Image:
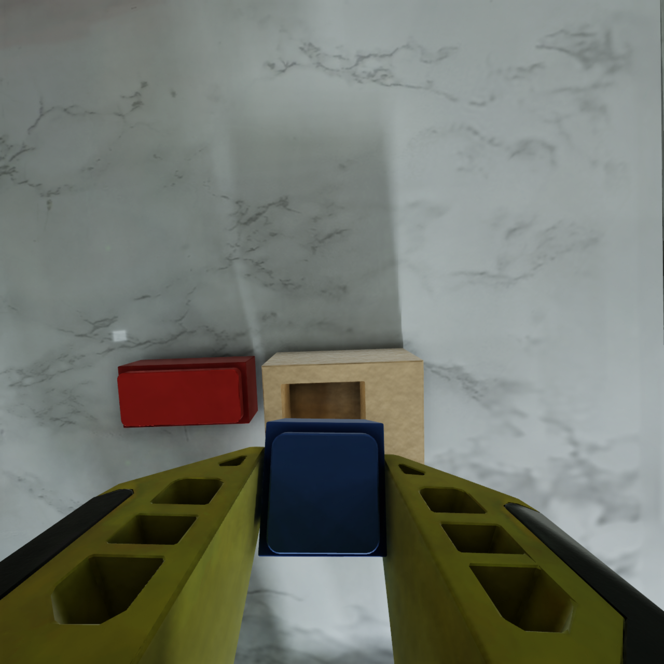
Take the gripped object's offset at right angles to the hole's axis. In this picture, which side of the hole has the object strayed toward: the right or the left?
It has strayed toward the right.
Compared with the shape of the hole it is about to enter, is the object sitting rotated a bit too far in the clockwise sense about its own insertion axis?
Yes
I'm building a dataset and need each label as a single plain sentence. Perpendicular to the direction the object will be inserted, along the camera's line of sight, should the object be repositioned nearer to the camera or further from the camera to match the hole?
It should be repositioned nearer to the camera.
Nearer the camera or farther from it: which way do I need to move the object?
Nearer the camera.
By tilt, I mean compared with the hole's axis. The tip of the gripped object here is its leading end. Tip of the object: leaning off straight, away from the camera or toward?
Away
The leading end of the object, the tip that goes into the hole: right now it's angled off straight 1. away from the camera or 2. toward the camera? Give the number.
1
